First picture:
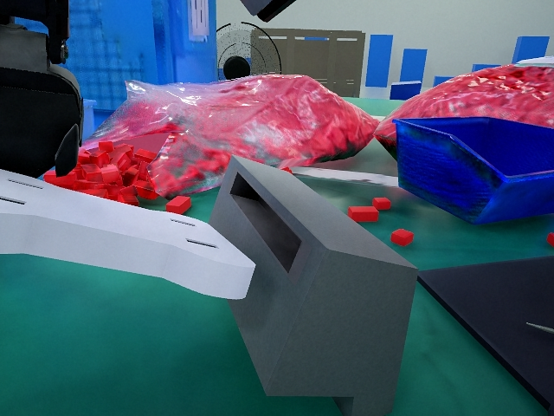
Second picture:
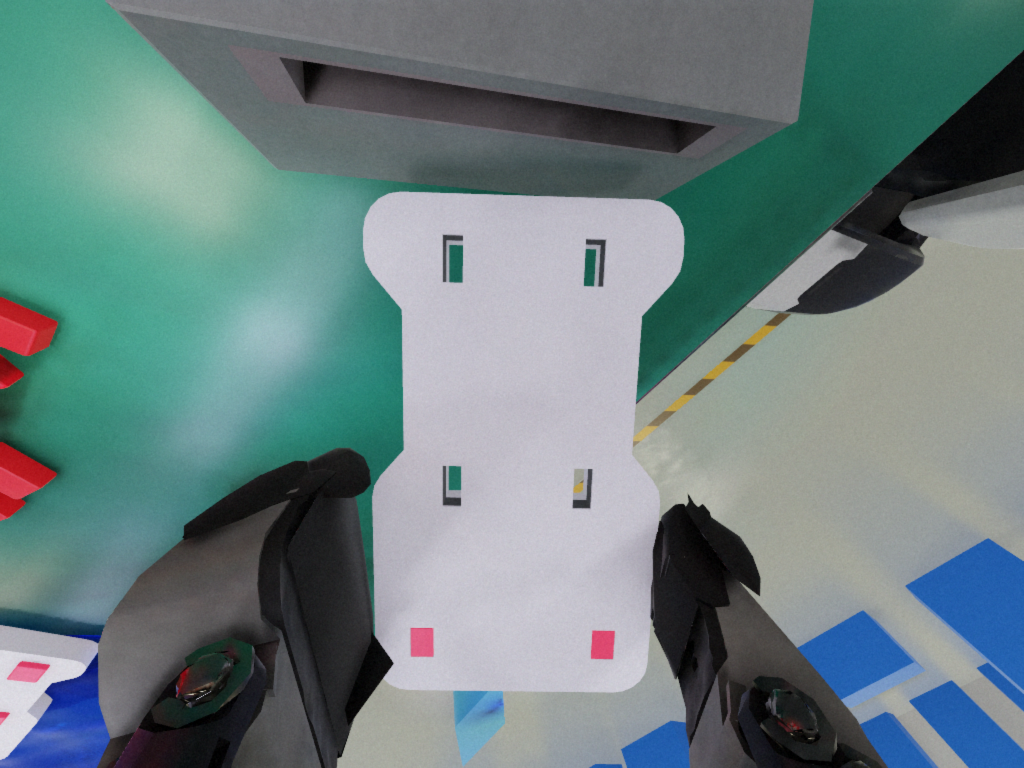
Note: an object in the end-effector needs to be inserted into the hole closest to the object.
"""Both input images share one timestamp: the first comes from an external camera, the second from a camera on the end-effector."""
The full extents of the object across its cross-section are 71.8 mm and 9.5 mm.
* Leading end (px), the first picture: [224, 252]
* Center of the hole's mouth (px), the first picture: [257, 212]
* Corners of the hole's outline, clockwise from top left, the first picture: [237, 171], [301, 241], [288, 273], [229, 193]
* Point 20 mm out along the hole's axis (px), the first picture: [207, 199]
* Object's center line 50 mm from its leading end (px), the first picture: [75, 219]
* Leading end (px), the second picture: [524, 203]
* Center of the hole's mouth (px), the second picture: [518, 115]
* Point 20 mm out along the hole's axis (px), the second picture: [516, 232]
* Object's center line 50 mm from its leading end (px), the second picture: [518, 414]
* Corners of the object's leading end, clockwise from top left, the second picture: [379, 190], [671, 200], [653, 214], [392, 206]
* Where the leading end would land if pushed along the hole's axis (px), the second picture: [525, 159]
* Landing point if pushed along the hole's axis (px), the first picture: [247, 257]
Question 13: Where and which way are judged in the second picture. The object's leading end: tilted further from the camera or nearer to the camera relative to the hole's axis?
Further
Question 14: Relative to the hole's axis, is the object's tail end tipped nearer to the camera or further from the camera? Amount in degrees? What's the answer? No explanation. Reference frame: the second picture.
Nearer, 2 degrees
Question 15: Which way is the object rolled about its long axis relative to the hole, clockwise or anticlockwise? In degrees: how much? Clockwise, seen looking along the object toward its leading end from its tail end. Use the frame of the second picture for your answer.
Anticlockwise, 12 degrees
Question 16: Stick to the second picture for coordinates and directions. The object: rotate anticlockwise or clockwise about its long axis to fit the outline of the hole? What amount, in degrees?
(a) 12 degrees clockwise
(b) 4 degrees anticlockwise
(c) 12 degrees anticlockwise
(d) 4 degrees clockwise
a
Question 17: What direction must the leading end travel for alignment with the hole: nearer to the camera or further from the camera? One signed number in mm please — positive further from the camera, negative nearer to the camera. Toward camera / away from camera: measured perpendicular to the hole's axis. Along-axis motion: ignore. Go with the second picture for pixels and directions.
-17.4
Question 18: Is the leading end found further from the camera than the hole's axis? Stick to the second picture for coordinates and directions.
Yes
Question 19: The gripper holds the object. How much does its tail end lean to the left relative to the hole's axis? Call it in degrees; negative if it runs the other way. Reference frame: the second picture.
0
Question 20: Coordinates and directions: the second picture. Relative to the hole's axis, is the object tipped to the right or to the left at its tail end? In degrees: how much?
0 degrees
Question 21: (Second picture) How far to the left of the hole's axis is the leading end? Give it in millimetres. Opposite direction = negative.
-1.7
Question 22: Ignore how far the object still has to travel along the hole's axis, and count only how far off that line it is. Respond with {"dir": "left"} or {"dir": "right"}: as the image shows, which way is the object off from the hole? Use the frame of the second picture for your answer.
{"dir": "right"}
